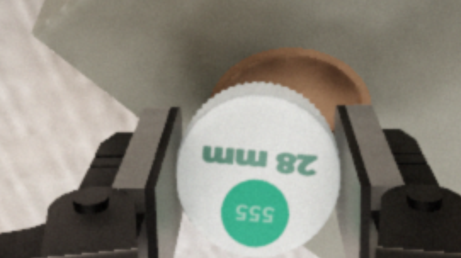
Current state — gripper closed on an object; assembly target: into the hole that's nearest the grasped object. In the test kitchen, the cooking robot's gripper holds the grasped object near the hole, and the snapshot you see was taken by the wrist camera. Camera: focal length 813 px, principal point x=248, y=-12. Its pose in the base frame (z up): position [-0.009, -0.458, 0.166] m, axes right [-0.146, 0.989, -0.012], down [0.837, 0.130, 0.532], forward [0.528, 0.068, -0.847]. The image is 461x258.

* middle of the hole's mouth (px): x=289, y=113
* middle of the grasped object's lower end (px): x=258, y=159
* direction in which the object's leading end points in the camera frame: [0.01, 0.00, 1.00]
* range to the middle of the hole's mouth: 17.8 cm
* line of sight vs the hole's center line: 41°
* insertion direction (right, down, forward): [0.01, -0.53, 0.85]
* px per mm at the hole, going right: 4.6
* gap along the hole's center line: 16.5 mm
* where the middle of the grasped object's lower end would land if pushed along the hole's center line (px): x=258, y=104
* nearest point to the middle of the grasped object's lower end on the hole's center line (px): x=292, y=168
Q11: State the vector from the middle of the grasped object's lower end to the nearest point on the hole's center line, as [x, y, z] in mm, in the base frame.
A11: [1.4, 7.0, 0.0]
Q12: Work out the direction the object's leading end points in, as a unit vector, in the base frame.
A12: [0.53, 0.08, -0.85]
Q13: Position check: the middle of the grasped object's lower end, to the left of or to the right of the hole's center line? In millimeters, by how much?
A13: left, 6.7 mm
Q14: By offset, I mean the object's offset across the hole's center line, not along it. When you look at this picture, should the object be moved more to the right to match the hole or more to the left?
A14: right
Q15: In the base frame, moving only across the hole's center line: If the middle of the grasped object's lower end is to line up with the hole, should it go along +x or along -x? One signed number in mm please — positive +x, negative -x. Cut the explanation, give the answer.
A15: 1.4
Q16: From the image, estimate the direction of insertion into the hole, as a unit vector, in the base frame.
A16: [0.00, 0.00, -1.00]
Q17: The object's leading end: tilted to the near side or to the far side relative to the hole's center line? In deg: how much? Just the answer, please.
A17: far side, 32°
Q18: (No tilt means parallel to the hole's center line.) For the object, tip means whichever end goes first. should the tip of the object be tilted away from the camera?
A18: no
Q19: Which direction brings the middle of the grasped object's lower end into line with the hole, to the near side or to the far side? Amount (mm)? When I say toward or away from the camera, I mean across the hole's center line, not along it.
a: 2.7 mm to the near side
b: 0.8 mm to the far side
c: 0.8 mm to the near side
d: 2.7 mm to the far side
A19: d
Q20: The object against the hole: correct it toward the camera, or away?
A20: away
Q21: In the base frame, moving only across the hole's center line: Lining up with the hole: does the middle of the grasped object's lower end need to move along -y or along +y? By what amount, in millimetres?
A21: +y, 7.0 mm
